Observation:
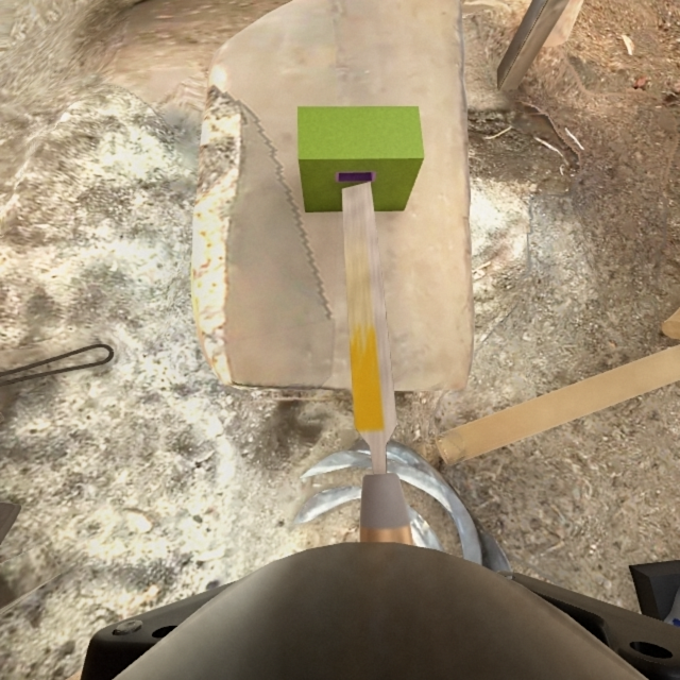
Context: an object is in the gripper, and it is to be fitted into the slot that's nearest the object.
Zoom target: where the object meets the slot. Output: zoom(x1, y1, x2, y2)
zoom(270, 120, 440, 290)
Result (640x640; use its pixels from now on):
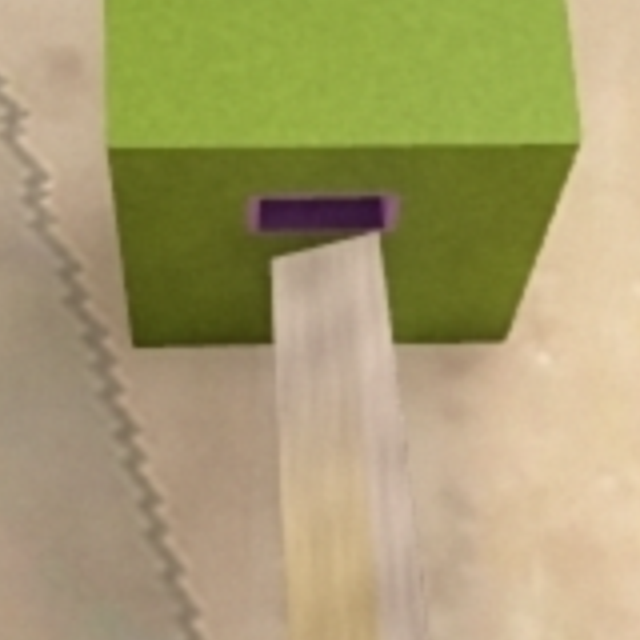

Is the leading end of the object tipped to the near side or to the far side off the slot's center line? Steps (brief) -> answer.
Leading end at x=325, y=254
50 mm back along its center line: x=343, y=463
If it were straight, that would be at x=340, y=491
The difference has a component of 23.9 px to the near side
At about 2.81 px/mm, that's 23.9 / 2.81 = 8.5 mm
Its tail end leans asin(8.5 / 50) = 10° that way, so its leading end points to the far side
Answer: Far side

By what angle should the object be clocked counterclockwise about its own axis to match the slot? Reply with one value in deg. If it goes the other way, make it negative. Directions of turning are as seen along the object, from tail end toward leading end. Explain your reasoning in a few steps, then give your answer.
Across its leading end, its midline runs from x=273, y=268 to x=379, y=241
Matched to the slot, that would run from x=271, y=255 to x=380, y=254
So it's rolled about 16° counterclockwise
Answer: -16

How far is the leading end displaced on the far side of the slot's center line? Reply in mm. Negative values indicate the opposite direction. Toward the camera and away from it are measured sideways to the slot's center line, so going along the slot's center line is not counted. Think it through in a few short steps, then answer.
Leading end at x=325, y=254, slot at x=322, y=214
Gap along the axis ≈ 11.3 mm
Pushed straight in, it lands at x=322, y=204
Its miss has a component of 9.8 px to the near side
Scale that way ≈ 3.75 px/mm
Offset = 9.8 / 3.75 = 2.6 mm
Answer: -2.6

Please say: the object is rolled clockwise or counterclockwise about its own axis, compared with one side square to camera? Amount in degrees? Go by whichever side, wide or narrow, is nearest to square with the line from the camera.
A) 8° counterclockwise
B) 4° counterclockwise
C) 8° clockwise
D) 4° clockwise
A

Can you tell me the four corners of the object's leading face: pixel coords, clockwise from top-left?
x=270, y=258, x=377, y=231, x=381, y=251, x=276, y=277

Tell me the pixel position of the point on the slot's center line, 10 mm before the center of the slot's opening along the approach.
x=325, y=258
